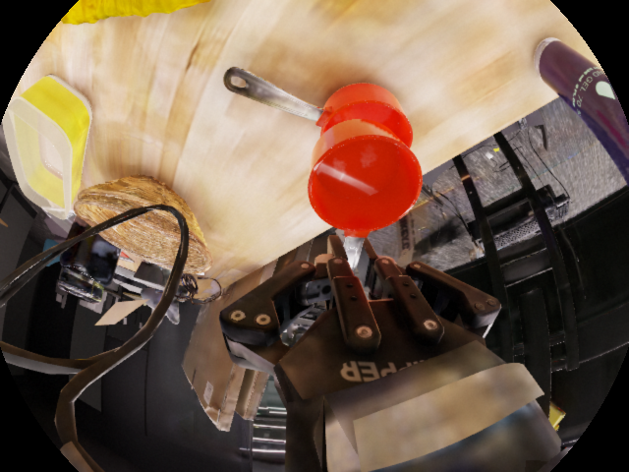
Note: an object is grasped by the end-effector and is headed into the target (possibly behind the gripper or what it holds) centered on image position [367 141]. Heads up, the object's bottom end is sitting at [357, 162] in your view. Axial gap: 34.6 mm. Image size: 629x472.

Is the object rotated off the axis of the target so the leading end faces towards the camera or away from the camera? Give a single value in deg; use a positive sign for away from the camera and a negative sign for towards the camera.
15
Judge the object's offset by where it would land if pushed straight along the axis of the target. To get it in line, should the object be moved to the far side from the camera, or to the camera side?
To the far side from the camera, 11.5 mm.
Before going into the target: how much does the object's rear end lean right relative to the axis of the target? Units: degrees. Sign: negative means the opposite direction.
7
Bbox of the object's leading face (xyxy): [310, 118, 401, 199]
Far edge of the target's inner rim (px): [370, 171]
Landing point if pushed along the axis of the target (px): [353, 131]
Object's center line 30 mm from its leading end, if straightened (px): [361, 199]
